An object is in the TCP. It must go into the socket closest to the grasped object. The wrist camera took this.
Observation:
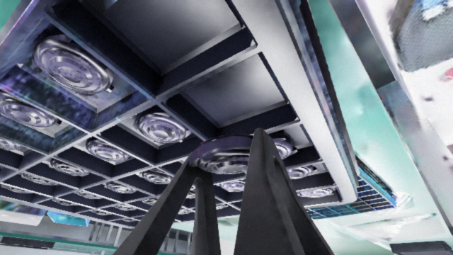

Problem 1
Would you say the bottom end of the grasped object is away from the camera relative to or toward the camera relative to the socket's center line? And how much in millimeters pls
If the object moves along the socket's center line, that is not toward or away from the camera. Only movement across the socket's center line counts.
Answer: 0 mm

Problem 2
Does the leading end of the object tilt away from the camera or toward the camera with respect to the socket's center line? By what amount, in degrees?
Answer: 9 degrees toward

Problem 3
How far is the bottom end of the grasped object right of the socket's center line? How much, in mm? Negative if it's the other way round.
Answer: 0

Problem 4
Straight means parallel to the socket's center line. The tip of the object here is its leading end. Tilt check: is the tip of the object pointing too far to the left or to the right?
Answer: left
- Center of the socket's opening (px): (232, 112)
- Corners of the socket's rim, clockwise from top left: (159, 102), (261, 51), (300, 121), (215, 147)
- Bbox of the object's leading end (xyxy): [195, 132, 266, 159]
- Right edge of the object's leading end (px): (266, 145)
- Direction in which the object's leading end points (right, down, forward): [-0.08, -0.89, 0.45]
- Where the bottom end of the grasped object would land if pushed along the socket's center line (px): (232, 112)
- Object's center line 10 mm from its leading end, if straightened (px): (230, 164)
